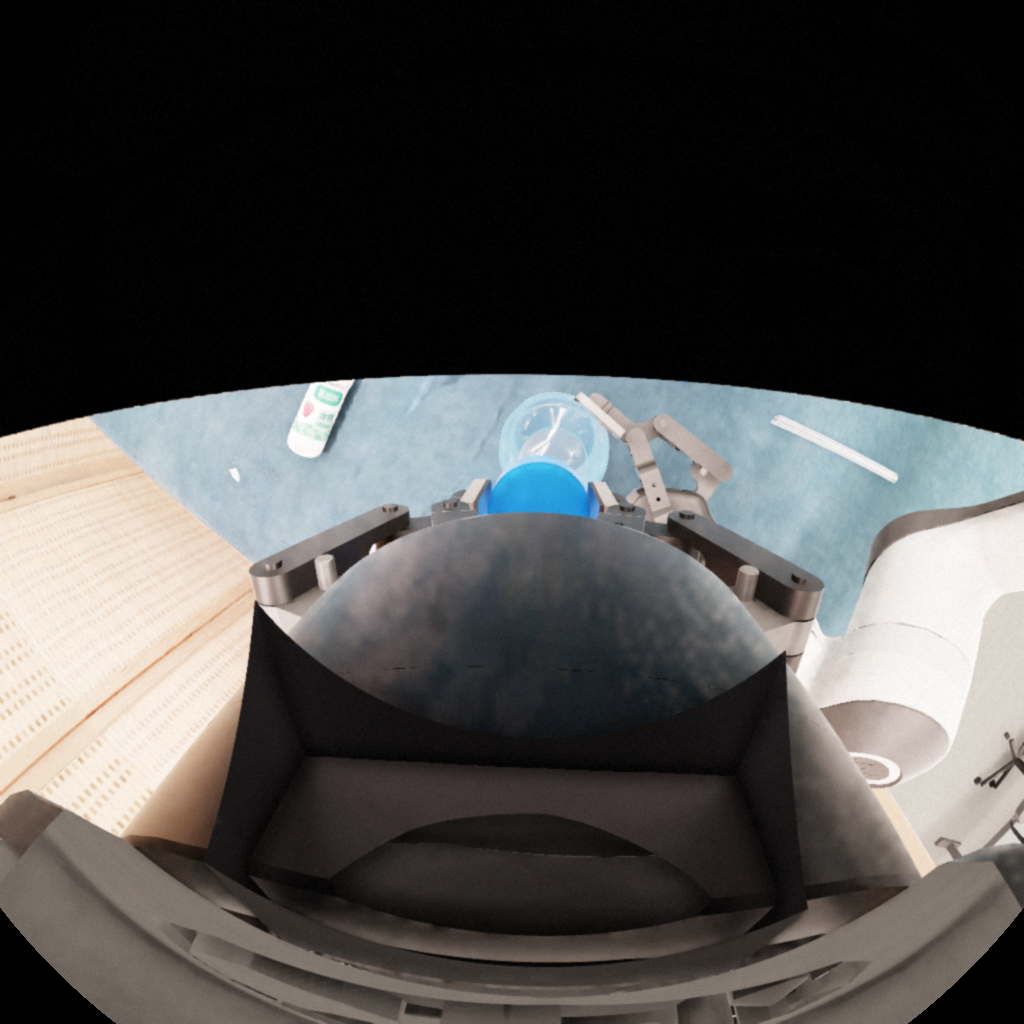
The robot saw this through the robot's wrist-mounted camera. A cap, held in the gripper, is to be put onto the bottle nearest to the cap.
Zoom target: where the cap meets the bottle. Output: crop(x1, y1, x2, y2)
crop(440, 370, 630, 560)
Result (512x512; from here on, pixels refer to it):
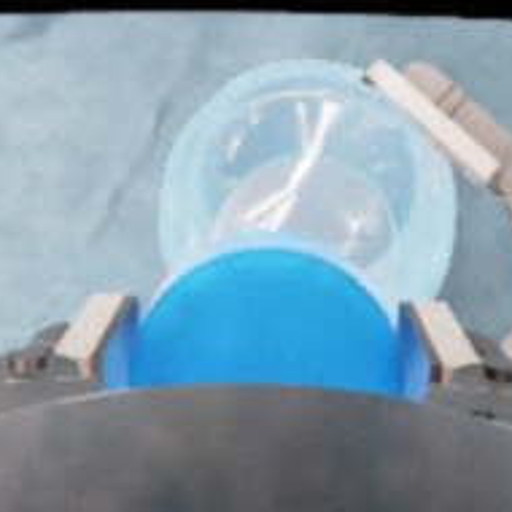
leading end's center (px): (267, 357)
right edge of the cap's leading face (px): (395, 359)
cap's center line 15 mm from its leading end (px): (266, 380)
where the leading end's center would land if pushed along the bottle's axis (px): (272, 324)
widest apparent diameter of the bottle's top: 191 px
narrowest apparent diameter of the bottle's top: 186 px

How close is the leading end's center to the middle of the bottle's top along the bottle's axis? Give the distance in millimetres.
Unclear from nearly end-on: roughly 10 to 32 mm. A look from the side would settle it.

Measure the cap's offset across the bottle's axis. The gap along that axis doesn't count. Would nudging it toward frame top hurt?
No

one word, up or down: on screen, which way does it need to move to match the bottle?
up
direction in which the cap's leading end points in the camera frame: [0.07, -0.25, 0.97]
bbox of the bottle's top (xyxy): [209, 161, 400, 349]
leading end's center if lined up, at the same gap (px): (304, 279)
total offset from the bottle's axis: 14 mm
